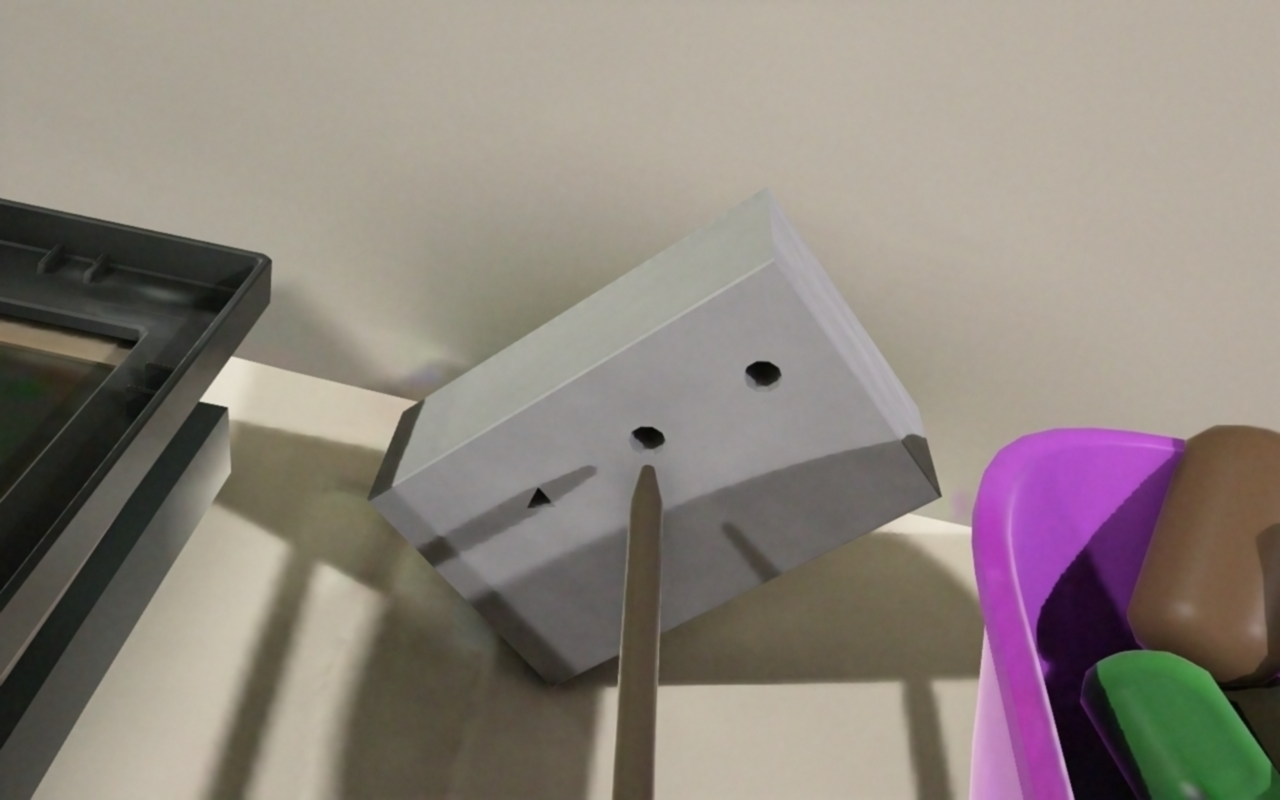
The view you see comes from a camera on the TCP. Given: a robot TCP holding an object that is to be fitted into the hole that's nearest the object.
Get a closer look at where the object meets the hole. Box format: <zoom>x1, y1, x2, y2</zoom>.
<zoom>570, 410, 750, 590</zoom>
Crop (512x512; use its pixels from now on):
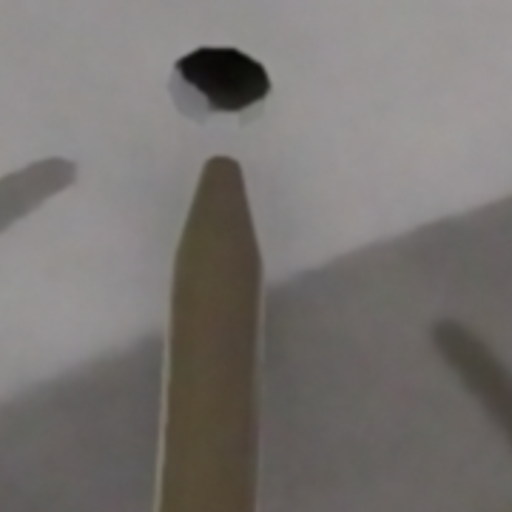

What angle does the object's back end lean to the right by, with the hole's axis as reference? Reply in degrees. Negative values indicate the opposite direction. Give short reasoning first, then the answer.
Leading end at [221, 171]
20 mm back along its center line: [212, 400]
If it were straight, that would be at [204, 383]
The difference has a component of 8.9 px to the right
At about 18.34 px/mm, that's 8.9 / 18.34 = 0.5 mm
Its back end leans asin(0.5 / 20) = 1° that way, so its leading end points to the left
Answer: 1

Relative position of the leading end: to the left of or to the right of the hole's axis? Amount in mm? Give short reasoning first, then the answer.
Leading end at [221, 171], hole at [219, 88]
Gap along the axis ≈ 9.0 mm
Pushed straight in, it lands at [228, 86]
Its miss has a component of 8.4 px to the right
Scale that way ≈ 16.23 px/mm
Offset = 8.4 / 16.23 = 0.5 mm
Answer: right, 0.5 mm

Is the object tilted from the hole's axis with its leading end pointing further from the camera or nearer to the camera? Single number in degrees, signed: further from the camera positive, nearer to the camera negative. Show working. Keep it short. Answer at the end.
If it were straight, the object would be seen about 35° from end-on
It's seen about 39° from end-on
Its back end leans 39 - 35 = 4° further from the camera, so its leading end points nearer to the camera
Answer: -4

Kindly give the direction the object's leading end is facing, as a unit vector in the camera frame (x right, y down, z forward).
[0.03, -0.58, 0.82]
